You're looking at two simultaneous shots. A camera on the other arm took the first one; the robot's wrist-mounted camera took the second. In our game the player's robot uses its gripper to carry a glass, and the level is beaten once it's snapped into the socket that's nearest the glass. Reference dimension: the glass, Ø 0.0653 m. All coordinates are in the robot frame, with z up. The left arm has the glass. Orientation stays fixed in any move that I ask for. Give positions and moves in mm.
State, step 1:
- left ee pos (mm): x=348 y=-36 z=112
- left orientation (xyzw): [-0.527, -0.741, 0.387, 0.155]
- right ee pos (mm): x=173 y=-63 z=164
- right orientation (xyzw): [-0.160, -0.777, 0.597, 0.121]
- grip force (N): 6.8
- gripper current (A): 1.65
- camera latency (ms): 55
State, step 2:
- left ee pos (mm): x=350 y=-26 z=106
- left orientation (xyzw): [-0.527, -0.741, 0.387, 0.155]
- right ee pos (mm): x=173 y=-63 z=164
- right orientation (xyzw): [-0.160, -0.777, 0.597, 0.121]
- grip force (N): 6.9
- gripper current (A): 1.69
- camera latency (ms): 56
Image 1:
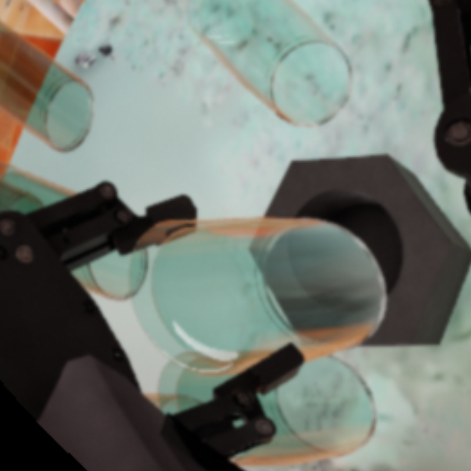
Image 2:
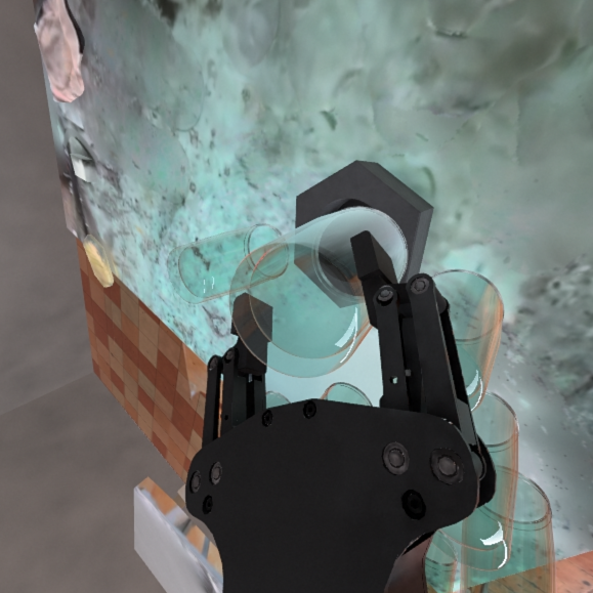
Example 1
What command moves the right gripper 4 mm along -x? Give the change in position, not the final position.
x=-4 y=0 z=0
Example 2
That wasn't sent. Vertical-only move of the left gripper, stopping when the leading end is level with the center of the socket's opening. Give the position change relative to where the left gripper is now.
x=0 y=0 z=-25
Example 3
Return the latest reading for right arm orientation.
[-0.160, -0.777, 0.597, 0.121]
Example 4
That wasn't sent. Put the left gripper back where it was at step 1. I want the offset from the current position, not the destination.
x=-2 y=-10 z=6
